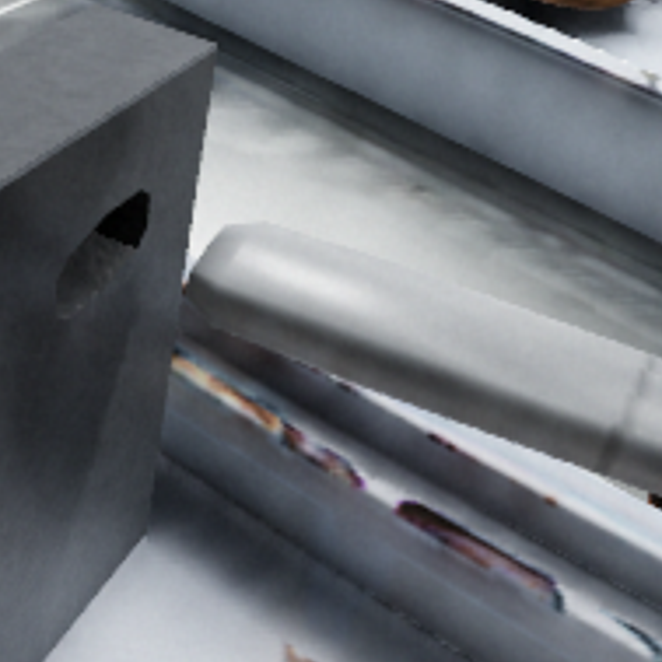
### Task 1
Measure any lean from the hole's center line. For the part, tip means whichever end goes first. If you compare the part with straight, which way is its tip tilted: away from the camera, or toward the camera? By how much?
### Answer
Toward the camera, 3 degrees
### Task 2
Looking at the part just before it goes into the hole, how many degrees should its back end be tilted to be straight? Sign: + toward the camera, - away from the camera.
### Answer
+3°
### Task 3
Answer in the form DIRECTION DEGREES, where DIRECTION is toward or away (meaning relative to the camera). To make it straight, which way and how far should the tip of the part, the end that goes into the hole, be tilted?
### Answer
away 3
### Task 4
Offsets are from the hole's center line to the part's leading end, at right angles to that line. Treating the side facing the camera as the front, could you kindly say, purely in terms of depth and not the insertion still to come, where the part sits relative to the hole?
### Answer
Behind it
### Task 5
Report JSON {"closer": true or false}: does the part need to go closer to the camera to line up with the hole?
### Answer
{"closer": true}
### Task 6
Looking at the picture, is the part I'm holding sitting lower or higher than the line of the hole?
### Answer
higher
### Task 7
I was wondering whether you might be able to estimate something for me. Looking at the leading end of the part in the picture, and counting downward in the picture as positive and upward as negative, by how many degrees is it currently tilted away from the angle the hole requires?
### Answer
+2°
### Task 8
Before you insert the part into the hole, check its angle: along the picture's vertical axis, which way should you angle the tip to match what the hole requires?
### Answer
Up
